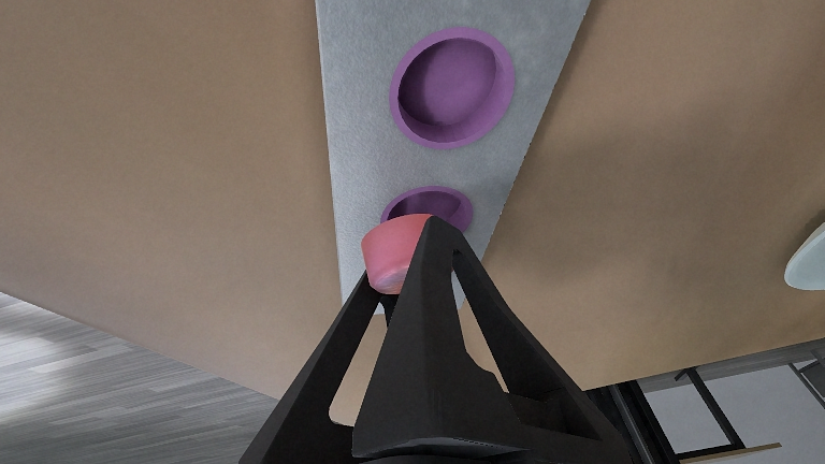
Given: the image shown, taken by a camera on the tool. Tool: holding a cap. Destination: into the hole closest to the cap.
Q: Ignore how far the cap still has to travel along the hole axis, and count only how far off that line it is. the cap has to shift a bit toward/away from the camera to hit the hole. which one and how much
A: away, 6.3 mm
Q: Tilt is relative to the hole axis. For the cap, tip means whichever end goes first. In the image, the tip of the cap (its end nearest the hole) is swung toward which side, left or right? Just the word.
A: left
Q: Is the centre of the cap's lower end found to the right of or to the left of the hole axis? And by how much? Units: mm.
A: left, 10.5 mm
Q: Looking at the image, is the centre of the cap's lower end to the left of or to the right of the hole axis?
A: left
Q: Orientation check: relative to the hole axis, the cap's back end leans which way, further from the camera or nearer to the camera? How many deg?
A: further, 14 degrees
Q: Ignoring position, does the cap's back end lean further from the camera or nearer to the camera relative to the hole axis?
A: further
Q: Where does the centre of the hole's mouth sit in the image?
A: (427, 220)
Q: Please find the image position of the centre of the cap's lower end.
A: (403, 237)
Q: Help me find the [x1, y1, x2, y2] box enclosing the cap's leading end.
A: [360, 213, 444, 256]
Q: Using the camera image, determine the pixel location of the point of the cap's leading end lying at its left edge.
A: (361, 249)
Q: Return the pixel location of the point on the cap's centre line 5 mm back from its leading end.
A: (406, 248)
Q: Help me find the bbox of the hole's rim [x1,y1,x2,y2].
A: [387, 191, 466, 245]
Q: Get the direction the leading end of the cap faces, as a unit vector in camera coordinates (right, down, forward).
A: [-0.27, -0.85, 0.45]
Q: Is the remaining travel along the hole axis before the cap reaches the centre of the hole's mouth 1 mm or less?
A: no
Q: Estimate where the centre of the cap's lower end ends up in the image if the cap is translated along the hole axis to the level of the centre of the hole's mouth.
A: (400, 214)
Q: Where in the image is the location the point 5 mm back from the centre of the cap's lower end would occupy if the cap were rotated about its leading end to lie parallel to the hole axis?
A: (404, 247)
